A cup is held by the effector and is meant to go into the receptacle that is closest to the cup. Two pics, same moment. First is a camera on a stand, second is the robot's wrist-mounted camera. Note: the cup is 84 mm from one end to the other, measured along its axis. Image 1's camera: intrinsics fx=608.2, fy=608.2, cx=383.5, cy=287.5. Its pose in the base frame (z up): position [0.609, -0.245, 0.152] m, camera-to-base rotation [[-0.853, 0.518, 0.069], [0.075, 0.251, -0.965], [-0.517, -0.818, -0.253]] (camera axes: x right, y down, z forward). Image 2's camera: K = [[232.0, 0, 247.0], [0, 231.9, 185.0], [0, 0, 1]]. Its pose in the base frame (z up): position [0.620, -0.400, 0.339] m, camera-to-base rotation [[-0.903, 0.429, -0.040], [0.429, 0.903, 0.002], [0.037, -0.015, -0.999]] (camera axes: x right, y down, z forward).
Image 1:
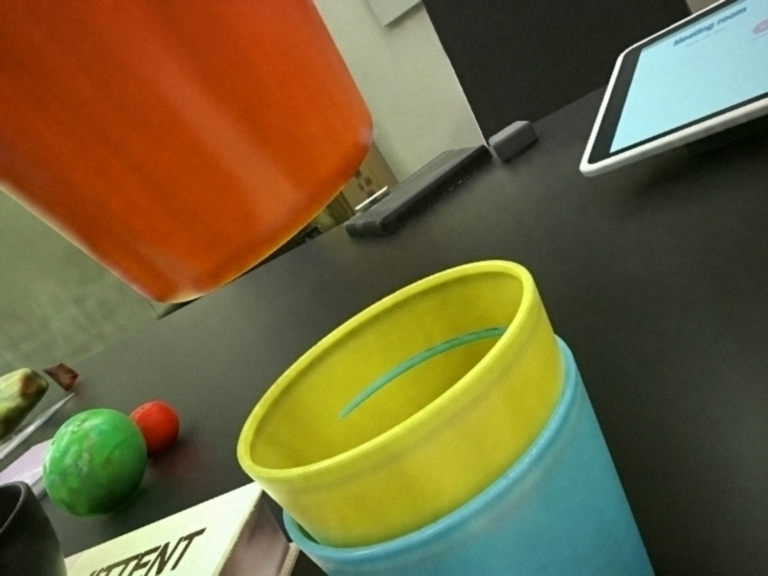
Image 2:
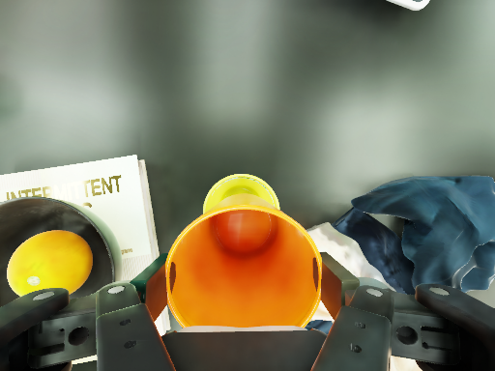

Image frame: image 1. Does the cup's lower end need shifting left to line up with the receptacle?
No

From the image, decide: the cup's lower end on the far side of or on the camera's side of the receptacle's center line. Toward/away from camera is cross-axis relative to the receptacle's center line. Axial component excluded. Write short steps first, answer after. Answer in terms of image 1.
Leading end at (272, 218), receptacle at (378, 352)
Gap along the axis ≈ 39.2 mm
Pushed straight in, it lands at (372, 368)
Its miss has a component of 10.0 px towards the camera
Scale that way ≈ 1.51 px/mm
Offset = 10.0 / 1.51 = 6.6 mm
Answer: Camera's side

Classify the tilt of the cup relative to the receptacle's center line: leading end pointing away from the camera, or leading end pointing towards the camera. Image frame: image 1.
Away

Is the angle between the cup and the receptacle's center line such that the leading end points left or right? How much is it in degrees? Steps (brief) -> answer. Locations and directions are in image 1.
Leading end at (272, 218)
30 mm back along its center line: (168, 95)
If it were straight, that would be at (184, 86)
The difference has a component of 17.6 px left
At about 5.32 px/mm, that's 17.6 / 5.32 = 3.3 mm
Its rear end leans asin(3.3 / 30) = 6° that way, so its leading end points right
Answer: 6 degrees right
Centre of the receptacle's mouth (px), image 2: (241, 212)
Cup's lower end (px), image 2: (243, 225)
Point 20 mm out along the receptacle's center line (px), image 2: (241, 214)
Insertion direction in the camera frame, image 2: [-0.04, 0.01, 1.00]
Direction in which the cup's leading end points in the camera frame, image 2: [-0.02, -0.16, 0.99]
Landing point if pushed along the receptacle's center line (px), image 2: (242, 219)
